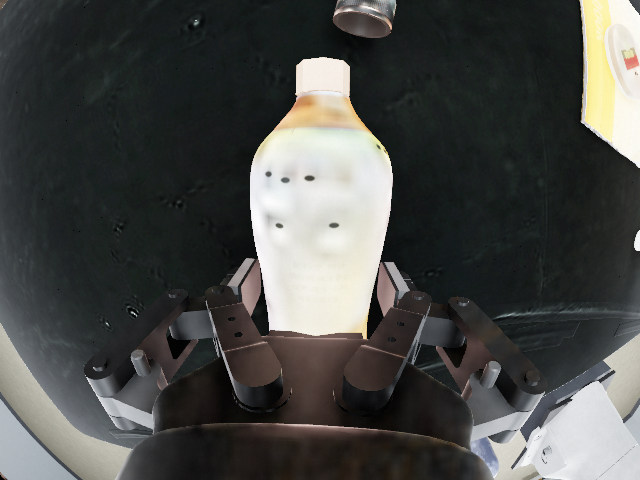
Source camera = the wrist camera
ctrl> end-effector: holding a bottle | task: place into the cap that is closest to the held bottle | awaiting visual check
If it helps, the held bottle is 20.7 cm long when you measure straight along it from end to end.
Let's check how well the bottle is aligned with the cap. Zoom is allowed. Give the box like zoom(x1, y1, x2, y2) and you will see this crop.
zoom(190, 0, 510, 320)
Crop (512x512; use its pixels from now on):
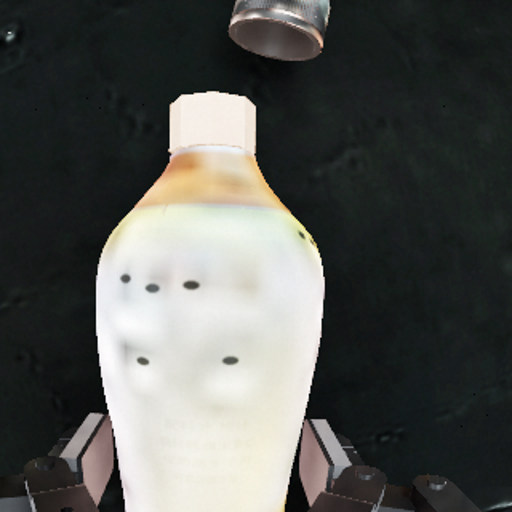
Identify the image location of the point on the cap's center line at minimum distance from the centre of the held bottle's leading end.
x=256, y=121
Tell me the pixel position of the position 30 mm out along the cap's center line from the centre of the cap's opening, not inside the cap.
x=256, y=119
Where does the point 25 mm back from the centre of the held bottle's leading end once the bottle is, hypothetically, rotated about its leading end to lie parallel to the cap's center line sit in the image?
x=195, y=181
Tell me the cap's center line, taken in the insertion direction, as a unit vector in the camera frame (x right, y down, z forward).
[0.21, -0.93, -0.31]
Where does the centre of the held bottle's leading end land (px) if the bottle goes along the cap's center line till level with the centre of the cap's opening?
x=234, y=20
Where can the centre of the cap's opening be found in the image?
x=275, y=40
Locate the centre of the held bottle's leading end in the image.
x=213, y=104
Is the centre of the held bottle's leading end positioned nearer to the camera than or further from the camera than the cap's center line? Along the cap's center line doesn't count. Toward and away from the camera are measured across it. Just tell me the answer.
Nearer
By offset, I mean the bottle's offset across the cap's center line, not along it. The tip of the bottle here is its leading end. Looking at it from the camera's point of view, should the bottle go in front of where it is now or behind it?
behind
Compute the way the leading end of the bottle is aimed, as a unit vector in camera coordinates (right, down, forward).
[0.02, -0.95, -0.31]
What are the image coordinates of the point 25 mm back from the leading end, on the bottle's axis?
x=211, y=183
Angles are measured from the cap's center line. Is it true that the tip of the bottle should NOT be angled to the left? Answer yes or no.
yes
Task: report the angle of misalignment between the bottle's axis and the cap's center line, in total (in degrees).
11
